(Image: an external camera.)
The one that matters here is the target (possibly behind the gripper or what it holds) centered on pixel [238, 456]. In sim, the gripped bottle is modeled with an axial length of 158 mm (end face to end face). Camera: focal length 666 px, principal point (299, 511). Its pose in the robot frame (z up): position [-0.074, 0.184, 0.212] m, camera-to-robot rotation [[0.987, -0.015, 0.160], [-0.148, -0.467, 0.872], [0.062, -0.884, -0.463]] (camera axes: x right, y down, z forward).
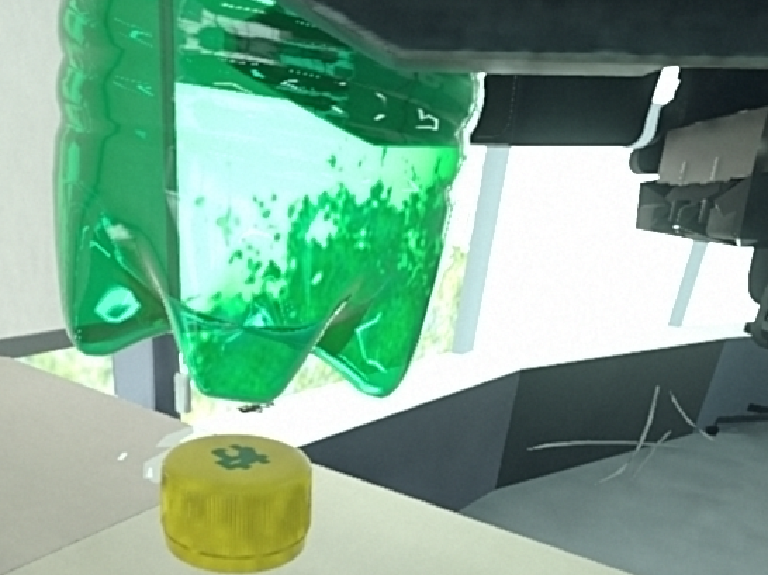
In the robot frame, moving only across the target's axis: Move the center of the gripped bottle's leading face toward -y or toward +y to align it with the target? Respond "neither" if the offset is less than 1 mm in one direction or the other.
+y

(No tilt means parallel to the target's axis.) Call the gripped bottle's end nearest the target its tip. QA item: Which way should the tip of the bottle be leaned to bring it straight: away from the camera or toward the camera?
The tip should be leaned 3° away from the camera.

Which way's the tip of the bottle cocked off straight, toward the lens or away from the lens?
Toward

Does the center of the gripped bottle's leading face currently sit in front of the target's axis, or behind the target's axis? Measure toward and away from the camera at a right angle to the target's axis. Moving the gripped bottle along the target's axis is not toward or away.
In front

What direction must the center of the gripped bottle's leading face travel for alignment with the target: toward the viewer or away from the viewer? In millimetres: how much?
10 mm away

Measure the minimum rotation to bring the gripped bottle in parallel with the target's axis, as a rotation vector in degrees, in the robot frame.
[3, -6, 0]

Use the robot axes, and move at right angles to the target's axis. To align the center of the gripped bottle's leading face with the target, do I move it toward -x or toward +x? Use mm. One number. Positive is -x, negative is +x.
-1

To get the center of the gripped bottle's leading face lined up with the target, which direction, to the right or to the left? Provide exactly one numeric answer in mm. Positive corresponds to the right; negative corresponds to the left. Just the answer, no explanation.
0

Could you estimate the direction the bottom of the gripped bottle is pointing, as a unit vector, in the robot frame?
[-0.11, -0.05, -0.99]

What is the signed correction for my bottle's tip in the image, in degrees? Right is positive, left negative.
6°

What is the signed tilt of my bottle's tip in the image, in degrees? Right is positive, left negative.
-6°

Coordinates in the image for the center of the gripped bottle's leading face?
(238, 363)

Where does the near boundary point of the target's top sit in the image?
(237, 489)

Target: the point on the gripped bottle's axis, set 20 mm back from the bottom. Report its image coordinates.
(255, 234)

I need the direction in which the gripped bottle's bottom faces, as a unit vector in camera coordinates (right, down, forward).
[-0.16, 0.90, 0.40]

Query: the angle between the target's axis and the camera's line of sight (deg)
67

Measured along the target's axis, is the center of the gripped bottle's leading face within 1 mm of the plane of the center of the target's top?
No

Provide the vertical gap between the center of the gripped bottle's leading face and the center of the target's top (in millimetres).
21

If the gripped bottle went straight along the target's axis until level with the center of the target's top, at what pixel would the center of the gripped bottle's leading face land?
(236, 478)
